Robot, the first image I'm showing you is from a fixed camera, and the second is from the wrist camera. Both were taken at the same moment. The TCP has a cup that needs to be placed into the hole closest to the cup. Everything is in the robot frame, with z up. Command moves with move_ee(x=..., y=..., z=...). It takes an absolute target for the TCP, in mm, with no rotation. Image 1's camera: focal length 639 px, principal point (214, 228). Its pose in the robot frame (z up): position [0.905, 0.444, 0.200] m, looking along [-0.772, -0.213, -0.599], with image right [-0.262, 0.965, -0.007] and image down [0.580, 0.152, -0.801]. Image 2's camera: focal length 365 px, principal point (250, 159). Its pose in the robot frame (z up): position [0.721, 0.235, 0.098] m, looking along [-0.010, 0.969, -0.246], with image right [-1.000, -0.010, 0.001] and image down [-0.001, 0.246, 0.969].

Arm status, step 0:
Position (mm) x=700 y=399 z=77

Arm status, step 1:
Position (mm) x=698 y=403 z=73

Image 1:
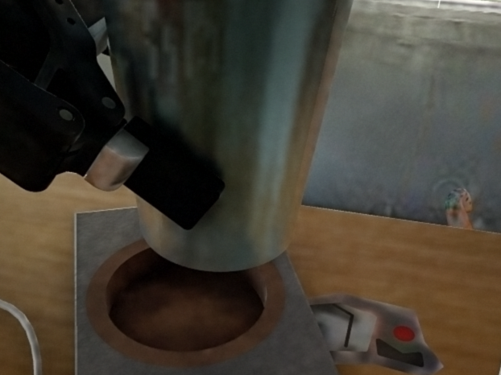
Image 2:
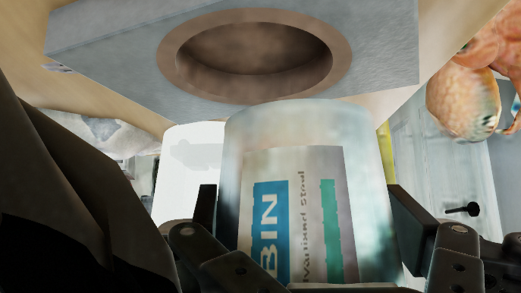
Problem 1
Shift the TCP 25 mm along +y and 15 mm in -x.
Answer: move_ee(x=683, y=428, z=73)
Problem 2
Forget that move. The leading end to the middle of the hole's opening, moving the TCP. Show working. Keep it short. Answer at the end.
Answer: Now at x=698 y=403 z=73
Move by x=19 y=-9 z=-23
x: 698 + 19 = 717
y: 403 - 9 = 394
z: 73 - 23 = 50
=> move_ee(x=717, y=394, z=50)
